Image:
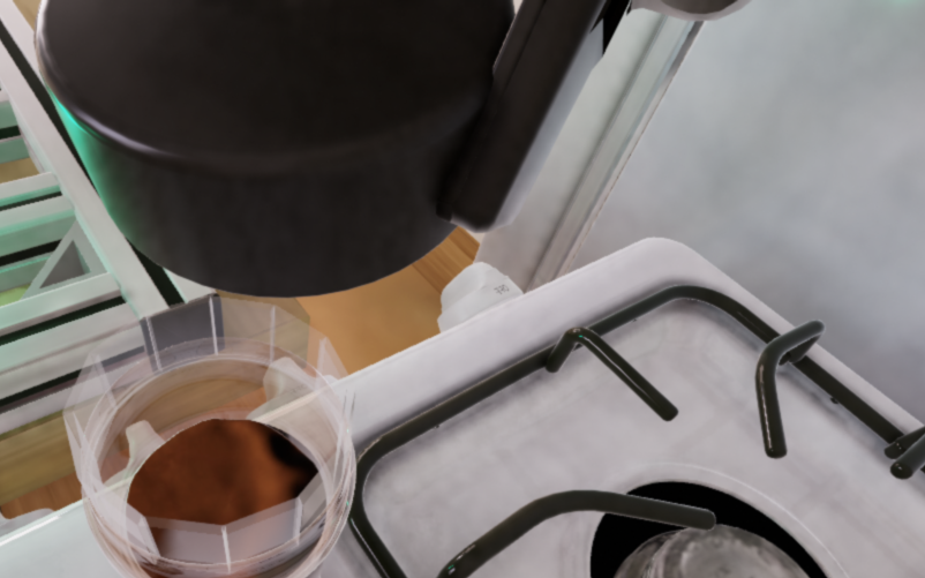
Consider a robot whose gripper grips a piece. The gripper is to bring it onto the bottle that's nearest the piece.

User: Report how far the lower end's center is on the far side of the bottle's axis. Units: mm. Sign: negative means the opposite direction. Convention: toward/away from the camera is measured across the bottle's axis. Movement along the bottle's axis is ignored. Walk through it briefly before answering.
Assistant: Lower end at (293,141), bottle at (216,398)
Gap along the axis ≈ 33.8 mm
Pushed straight on, it lands at (286,315)
Its miss has a component of 80.5 px away from the camera
Scale that way ≈ 4.76 px/mm
Offset = 80.5 / 4.76 = 16.9 mm
Answer: 16.9

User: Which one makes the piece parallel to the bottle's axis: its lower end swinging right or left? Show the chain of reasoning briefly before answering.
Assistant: Lower end at (293,141)
10 mm back along its center line: (285,71)
If it were straight, that would be at (296,63)
The difference has a component of 11.7 px left
At about 8.66 px/mm, that's 11.7 / 8.66 = 1.4 mm
Its rear end leans asin(1.4 / 10) = 8° that way, so its lower end points right
Answer: left

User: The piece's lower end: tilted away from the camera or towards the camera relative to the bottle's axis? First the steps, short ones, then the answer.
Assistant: If it were straight, the piece would be seen about 58° from end-on
It's seen about 49° from end-on
Its rear end leans 58 - 49 = 9° towards the camera, so its lower end points away from the camera
Answer: away

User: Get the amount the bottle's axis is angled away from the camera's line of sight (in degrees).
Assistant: 35

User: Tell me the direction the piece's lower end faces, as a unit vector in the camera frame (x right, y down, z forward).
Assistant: [0.00, 0.47, 0.88]

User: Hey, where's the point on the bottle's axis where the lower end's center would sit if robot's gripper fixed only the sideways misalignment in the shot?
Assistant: (195,225)
